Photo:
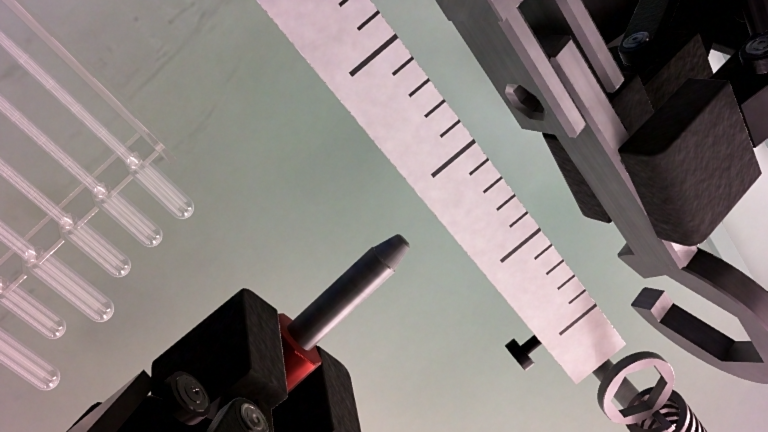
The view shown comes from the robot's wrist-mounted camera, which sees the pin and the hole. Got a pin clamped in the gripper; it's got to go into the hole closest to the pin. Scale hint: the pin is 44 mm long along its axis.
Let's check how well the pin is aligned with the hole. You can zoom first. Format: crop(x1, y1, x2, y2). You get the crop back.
crop(230, 0, 620, 390)
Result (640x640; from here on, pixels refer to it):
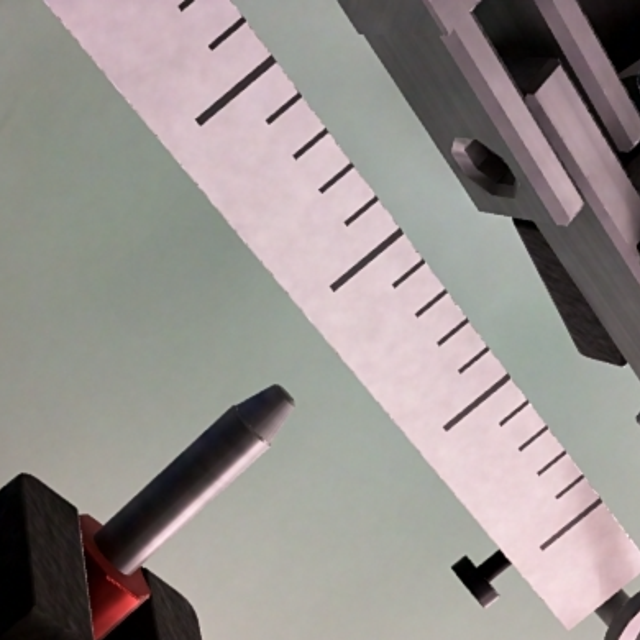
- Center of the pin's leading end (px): (286, 393)
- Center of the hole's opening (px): (485, 167)
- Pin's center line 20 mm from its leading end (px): (126, 541)
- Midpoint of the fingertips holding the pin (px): (37, 582)
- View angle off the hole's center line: 64 degrees
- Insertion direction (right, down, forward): [0.65, -0.72, 0.24]
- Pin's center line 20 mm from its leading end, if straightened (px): (136, 564)
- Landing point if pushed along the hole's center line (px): (457, 198)

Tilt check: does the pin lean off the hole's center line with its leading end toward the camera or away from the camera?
Toward

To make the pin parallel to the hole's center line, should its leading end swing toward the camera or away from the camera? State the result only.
Away

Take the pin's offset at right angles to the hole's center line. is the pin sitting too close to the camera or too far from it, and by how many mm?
too far from the camera, 8.8 mm

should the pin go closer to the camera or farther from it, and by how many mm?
closer to the camera, 8.8 mm

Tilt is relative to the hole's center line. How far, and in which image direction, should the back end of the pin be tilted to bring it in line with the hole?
6° to the right
